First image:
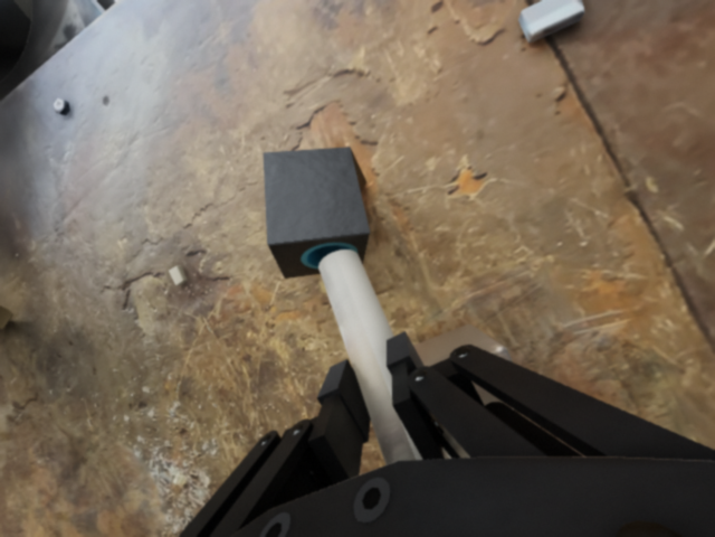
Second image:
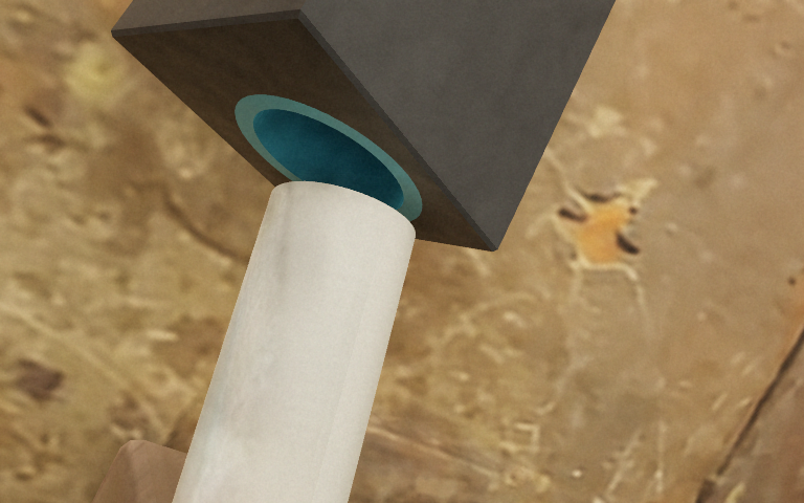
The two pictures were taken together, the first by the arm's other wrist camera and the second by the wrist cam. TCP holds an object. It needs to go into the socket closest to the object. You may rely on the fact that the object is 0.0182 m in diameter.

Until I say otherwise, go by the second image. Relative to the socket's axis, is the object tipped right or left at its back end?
Right

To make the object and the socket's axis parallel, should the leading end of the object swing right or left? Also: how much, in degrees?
Right, 12.3°
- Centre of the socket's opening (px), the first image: (329,256)
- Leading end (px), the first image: (338,262)
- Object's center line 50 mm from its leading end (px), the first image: (383,377)
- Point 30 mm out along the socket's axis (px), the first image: (339,321)
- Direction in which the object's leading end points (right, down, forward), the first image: [-0.34, -0.80, 0.49]
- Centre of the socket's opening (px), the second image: (328,164)
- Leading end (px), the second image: (344,214)
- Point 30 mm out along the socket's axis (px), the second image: (202,381)
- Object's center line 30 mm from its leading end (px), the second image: (272,462)
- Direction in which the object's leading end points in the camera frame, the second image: [0.24, -0.93, 0.29]
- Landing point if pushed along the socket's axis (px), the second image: (362,181)
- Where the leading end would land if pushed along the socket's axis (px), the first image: (337,252)

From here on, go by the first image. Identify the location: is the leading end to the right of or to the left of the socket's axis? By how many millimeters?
Right, 3.5 mm

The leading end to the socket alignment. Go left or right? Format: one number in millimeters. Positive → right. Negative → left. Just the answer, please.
-3.5
